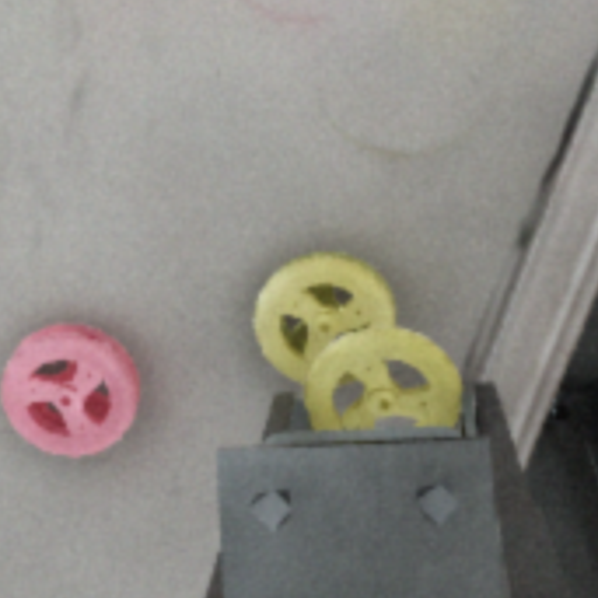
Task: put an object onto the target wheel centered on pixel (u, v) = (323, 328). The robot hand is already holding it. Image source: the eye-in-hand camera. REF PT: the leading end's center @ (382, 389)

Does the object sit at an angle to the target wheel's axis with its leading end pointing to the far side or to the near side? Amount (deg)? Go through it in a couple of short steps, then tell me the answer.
If it were straight, the object would be seen about 31° from end-on
It's seen about 36° from end-on
Its back end leans 36 - 31 = 5° to the far side, so its leading end points to the near side
=> near side, 5 deg
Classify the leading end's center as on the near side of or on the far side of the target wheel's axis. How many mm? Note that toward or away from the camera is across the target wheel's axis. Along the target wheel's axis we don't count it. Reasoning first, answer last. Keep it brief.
Leading end at (382, 389), target wheel at (323, 328)
Gap along the axis ≈ 20.7 mm
Pushed straight on, it lands at (379, 338)
Its miss has a component of 10.6 px to the far side
Scale that way ≈ 4.19 px/mm
Offset = 10.6 / 4.19 = 2.5 mm
=> far side, 2.5 mm
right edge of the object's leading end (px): (460, 389)
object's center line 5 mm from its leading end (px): (383, 405)
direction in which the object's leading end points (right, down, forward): [0.03, -0.39, 0.92]
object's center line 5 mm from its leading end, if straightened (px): (383, 403)
